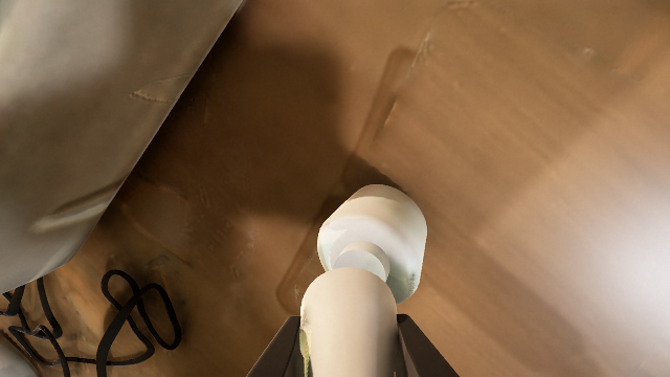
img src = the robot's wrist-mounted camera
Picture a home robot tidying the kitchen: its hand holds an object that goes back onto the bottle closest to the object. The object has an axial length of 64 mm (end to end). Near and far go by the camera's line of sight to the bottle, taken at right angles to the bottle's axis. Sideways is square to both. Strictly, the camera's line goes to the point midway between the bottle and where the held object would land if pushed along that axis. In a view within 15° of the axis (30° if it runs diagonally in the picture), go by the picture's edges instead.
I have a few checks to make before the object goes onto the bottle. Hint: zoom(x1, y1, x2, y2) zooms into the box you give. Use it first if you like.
zoom(210, 167, 420, 377)
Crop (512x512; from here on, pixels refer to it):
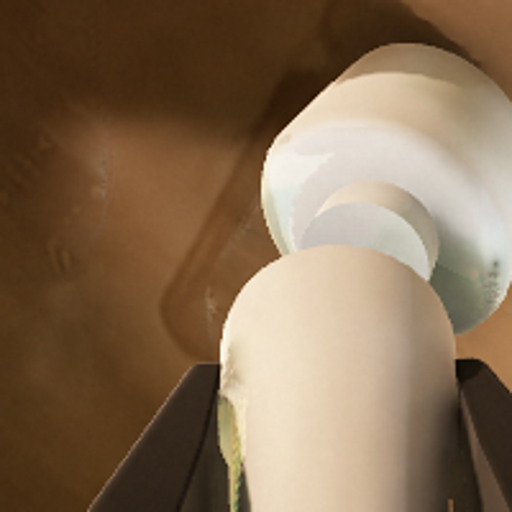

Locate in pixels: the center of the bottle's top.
(362, 264)

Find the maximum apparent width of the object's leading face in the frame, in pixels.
228

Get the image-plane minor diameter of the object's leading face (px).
188

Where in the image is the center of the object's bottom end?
(338, 340)

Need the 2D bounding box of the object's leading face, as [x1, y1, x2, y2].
[224, 243, 452, 431]

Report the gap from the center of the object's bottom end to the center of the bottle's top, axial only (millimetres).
14.4

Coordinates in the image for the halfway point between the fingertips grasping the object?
(338, 406)

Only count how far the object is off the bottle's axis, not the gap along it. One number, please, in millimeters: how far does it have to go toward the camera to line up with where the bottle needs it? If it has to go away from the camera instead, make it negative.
+2.2 mm

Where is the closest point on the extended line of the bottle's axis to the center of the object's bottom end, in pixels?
(334, 317)

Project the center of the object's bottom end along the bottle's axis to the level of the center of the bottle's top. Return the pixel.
(365, 285)

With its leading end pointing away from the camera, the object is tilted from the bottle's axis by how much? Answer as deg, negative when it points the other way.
-2

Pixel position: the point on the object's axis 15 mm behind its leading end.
(337, 436)
